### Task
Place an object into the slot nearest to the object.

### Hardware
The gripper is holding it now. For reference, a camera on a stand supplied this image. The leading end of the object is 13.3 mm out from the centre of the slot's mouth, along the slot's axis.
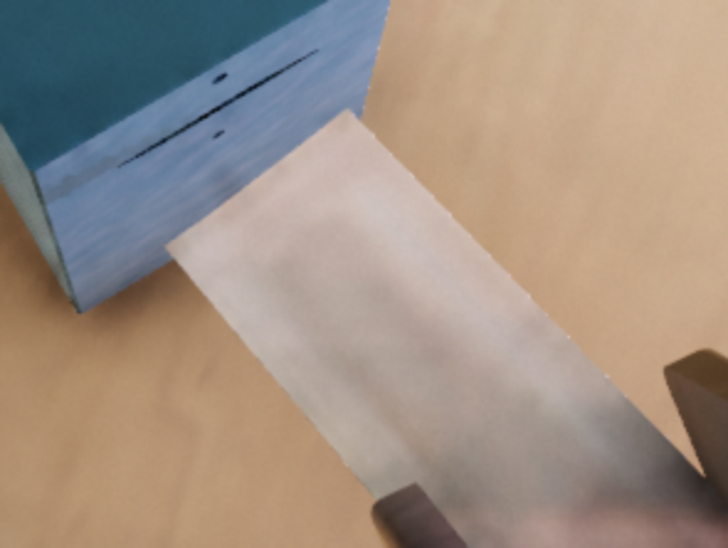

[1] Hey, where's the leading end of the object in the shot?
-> (257, 177)
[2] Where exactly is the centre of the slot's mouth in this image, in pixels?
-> (218, 107)
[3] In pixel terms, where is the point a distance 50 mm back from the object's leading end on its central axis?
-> (480, 425)
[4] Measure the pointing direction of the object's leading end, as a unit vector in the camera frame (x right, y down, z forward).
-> [-0.59, -0.62, 0.52]
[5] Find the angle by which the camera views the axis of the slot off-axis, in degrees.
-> 75°
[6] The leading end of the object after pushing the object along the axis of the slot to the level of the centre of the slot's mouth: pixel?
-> (211, 106)
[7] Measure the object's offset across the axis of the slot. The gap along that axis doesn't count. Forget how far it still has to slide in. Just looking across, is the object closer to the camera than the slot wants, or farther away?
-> closer
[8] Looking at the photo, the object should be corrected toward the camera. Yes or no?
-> No
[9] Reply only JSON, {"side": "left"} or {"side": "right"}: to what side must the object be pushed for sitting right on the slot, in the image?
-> {"side": "right"}
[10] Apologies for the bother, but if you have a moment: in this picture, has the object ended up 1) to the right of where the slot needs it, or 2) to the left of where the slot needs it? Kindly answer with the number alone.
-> 2
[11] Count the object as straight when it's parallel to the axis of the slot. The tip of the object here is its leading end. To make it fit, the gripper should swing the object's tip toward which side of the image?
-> Right
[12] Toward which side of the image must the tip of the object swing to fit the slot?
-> Right
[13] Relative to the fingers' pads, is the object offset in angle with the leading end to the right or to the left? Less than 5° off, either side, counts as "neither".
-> left
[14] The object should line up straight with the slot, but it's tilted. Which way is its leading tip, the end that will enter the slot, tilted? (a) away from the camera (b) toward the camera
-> a
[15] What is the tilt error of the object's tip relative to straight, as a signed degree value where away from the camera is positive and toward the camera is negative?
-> +12°
